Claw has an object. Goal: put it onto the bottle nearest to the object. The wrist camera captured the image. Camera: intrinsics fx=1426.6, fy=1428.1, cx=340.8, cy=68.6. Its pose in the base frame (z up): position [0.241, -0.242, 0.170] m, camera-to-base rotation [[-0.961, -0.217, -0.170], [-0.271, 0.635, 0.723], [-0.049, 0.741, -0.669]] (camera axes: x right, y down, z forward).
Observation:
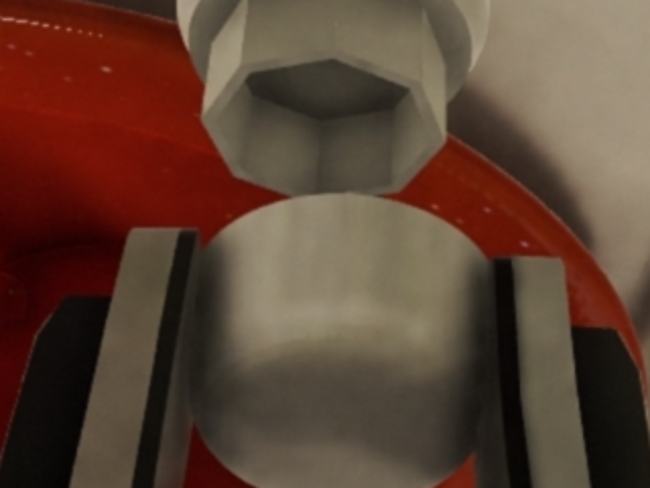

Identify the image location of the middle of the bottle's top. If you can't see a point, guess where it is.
(323, 131)

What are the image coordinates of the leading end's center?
(344, 306)

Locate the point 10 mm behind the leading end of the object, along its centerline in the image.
(340, 384)

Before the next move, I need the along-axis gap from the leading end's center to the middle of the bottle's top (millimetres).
17.8

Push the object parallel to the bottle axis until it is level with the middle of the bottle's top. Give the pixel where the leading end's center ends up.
(352, 169)

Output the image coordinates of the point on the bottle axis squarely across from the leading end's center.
(313, 269)

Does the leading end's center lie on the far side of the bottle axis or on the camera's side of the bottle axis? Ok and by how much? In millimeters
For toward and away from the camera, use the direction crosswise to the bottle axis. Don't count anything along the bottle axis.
6.3 mm to the far side

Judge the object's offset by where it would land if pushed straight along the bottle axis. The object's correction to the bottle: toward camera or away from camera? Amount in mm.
Toward camera, 6.3 mm.

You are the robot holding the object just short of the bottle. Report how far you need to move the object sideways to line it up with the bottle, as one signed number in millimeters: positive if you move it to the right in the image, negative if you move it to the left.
-3.4 mm

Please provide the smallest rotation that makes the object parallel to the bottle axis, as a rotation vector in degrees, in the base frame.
[-8, -2, 0]

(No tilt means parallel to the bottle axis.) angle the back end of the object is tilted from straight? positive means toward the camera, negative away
+9°

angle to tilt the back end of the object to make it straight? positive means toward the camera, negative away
-9°

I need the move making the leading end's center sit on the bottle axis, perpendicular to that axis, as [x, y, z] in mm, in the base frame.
[4.7, -5.4, 0.0]

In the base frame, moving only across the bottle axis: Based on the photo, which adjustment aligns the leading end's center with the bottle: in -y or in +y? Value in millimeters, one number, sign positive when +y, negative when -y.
-5.4

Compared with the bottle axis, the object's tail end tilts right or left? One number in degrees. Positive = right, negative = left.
0
